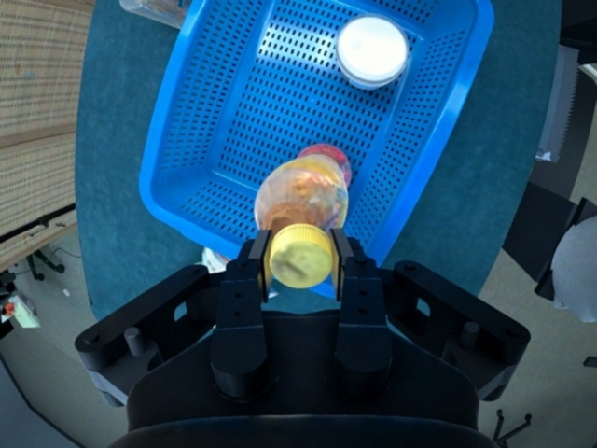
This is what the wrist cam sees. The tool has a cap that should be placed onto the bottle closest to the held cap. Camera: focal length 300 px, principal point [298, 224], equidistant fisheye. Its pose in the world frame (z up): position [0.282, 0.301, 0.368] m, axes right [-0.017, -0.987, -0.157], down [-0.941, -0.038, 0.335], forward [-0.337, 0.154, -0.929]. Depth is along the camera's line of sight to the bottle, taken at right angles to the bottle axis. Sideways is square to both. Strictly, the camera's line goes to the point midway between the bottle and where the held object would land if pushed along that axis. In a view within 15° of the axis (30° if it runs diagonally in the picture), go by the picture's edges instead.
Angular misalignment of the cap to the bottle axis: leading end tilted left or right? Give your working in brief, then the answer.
Leading end at [301, 249]
10 mm back along its center line: [301, 261]
If it were straight, that would be at [298, 258]
The difference has a component of 4.5 px right
At about 2.1 px/mm, that's 4.5 / 2.1 = 2.1 mm
Its back end leans asin(2.1 / 10) = 12° that way, so its leading end points left
Answer: left

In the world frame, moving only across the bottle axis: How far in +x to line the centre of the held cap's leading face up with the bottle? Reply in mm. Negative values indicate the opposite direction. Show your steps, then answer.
Move right ≈ -10.8 mm, along [-0.40, -0.92, 0.00]
Move away from the camera ≈ 2.5 mm, along [-0.92, 0.40, 0.00]
x: -10.8 × -0.4 + 2.5 × -0.92 = 2.0 mm
Answer: +2.0

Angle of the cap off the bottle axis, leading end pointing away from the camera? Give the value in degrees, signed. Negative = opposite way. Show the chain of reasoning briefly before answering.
Leading end at [301, 249]
10 mm back along its center line: [301, 261]
If it were straight, that would be at [298, 258]
The difference has a component of 1.9 px away from the camera
At about 1.86 px/mm, that's 1.9 / 1.86 = 1.0 mm
Its back end leans asin(1.0 / 10) = 6° that way, so its leading end points toward the camera
Answer: -6

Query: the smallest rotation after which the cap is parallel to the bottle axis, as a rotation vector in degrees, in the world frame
[-9, 11, 0]

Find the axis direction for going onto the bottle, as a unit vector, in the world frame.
[0.00, 0.00, -1.00]

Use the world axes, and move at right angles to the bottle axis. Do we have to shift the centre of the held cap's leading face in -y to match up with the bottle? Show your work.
Move right ≈ -10.8 mm, along [-0.40, -0.92, 0.00]
Move away from the camera ≈ 2.5 mm, along [-0.92, 0.40, 0.00]
y: -10.8 × -0.92 + 2.5 × 0.4 = 10.9 mm
Answer: no
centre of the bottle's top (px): [284, 235]
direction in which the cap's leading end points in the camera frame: [-0.01, -0.50, 0.86]
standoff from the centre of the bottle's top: 12.5 mm
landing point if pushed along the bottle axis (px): [304, 239]
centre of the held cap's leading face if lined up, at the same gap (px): [280, 244]
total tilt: 14°
